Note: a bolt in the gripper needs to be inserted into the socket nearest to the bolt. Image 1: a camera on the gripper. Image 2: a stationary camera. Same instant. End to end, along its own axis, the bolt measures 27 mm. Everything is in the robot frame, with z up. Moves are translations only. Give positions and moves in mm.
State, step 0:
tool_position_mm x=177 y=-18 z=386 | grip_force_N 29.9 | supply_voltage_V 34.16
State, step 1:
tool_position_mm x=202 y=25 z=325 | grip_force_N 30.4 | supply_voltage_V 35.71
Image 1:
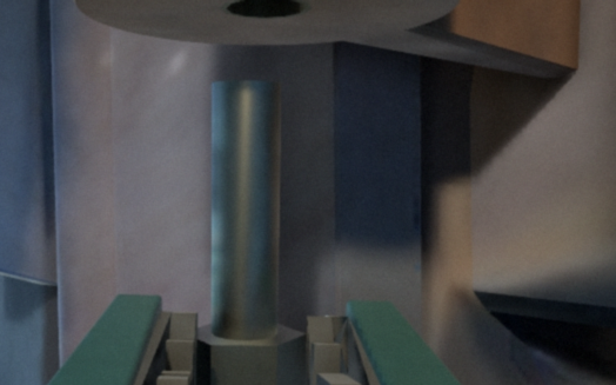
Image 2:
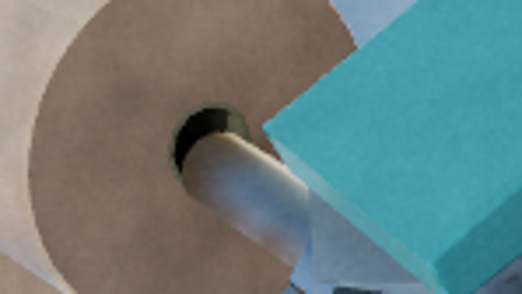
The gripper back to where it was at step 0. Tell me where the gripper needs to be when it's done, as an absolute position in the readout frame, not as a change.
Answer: x=177 y=-18 z=386
